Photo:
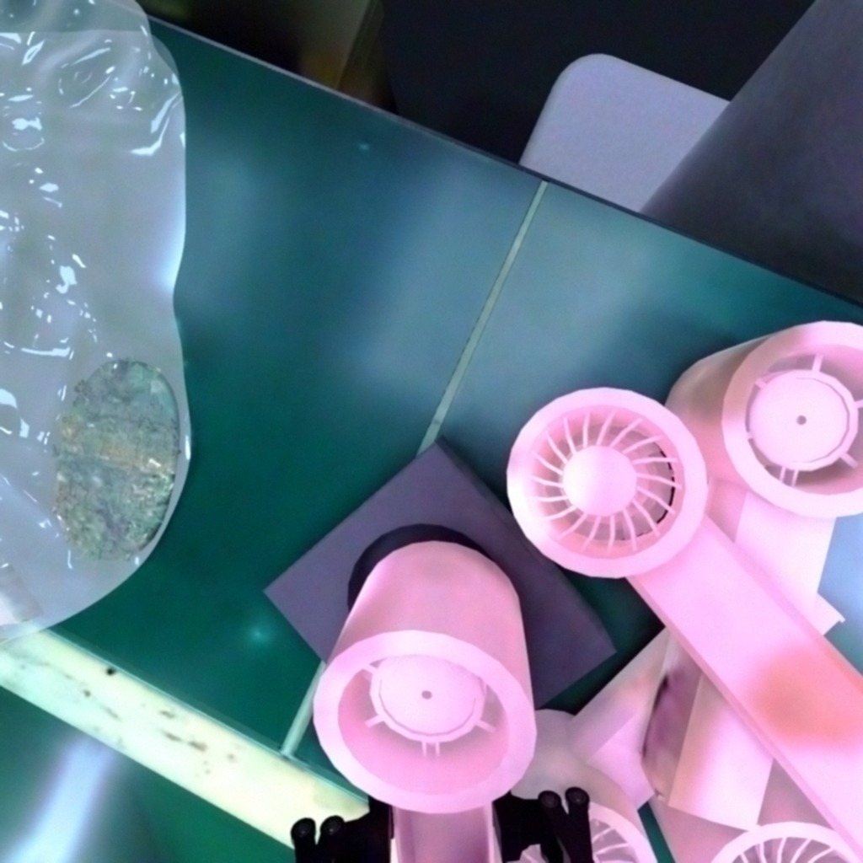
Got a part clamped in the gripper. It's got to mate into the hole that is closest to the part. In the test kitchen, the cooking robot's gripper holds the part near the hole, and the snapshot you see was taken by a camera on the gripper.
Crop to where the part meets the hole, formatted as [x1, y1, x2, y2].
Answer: [320, 480, 630, 790]
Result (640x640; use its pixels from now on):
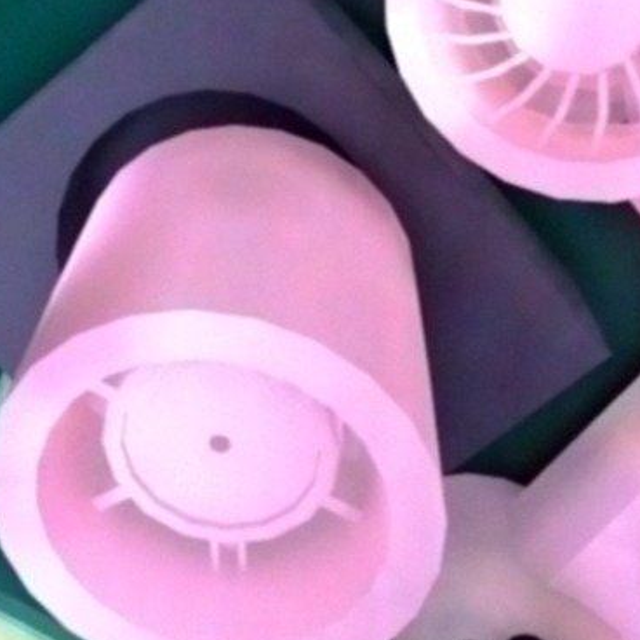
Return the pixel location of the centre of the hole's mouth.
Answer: (217, 253)
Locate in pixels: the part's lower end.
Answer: (245, 277)
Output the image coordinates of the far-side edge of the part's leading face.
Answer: (212, 410)
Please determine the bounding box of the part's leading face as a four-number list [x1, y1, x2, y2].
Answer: [84, 125, 415, 416]
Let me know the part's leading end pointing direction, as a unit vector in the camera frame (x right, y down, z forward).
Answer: [0.12, -0.25, 0.96]
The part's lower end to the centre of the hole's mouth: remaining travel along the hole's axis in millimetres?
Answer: 8 mm
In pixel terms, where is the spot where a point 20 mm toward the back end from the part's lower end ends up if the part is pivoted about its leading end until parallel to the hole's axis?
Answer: (233, 337)
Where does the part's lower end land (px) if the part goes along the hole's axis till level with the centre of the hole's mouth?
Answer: (250, 255)
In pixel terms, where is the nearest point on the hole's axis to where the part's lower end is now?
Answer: (212, 274)
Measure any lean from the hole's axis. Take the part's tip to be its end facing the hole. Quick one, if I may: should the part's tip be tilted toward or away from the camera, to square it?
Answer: Away
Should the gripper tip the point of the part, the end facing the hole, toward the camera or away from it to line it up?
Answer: Away from it
